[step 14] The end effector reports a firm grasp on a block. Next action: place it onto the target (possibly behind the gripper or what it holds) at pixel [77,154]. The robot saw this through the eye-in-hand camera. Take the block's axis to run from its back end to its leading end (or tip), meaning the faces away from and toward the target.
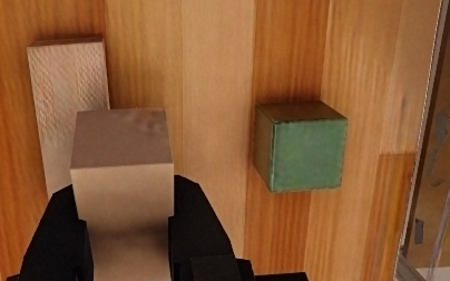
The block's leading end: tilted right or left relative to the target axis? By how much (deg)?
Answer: left, 4°

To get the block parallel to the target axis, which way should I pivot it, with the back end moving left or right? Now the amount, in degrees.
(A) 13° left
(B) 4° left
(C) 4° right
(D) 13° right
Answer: B

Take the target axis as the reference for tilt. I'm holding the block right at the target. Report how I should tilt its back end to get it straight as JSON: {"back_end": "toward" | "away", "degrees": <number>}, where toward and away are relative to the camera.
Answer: {"back_end": "toward", "degrees": 17}

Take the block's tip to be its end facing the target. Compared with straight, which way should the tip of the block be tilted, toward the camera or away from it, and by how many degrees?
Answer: Away from the camera, 17°

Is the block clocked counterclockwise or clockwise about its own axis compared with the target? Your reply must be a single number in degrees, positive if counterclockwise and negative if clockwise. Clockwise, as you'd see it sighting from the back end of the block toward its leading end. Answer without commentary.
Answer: 0

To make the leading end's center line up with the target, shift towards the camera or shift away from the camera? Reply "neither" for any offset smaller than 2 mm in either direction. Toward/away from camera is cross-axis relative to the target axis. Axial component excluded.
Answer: away

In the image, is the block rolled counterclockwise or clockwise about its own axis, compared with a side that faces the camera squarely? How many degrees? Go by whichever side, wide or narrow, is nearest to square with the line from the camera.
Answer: counterclockwise, 3°
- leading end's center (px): (127, 177)
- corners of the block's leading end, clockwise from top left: (76, 110), (165, 105), (167, 230), (95, 235)
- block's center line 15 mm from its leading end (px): (127, 206)
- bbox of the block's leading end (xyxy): [76, 105, 167, 235]
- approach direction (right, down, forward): [-0.04, -0.35, 0.94]
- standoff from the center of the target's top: 25 mm
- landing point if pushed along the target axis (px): (127, 152)
